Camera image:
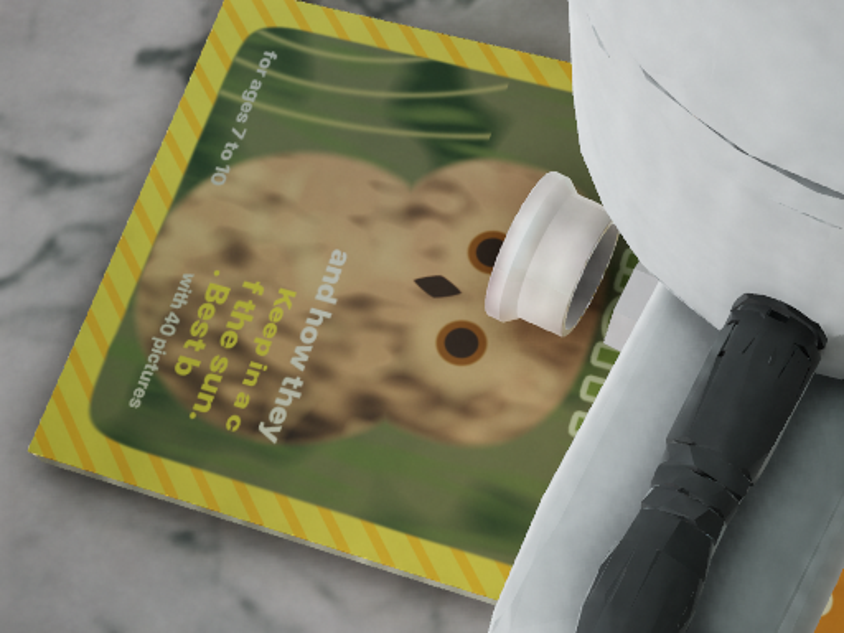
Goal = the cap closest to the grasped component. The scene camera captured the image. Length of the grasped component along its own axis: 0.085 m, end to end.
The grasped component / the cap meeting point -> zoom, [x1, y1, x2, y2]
[520, 170, 720, 370]
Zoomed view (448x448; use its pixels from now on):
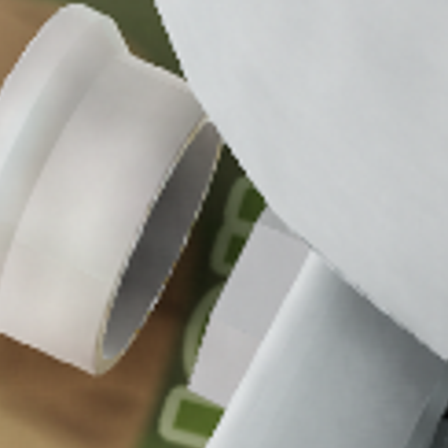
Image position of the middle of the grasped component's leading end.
[246, 280]
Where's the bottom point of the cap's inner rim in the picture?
[106, 360]
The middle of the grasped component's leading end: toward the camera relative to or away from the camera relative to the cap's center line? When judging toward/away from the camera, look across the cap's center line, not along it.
toward
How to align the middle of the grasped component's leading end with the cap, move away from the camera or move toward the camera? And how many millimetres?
13.7 mm away
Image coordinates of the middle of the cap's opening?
[162, 238]
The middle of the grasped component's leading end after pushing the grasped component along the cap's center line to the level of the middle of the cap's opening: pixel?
[139, 231]
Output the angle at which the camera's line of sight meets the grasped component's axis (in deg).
82
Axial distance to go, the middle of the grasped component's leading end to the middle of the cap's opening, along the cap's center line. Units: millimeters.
10.8 mm
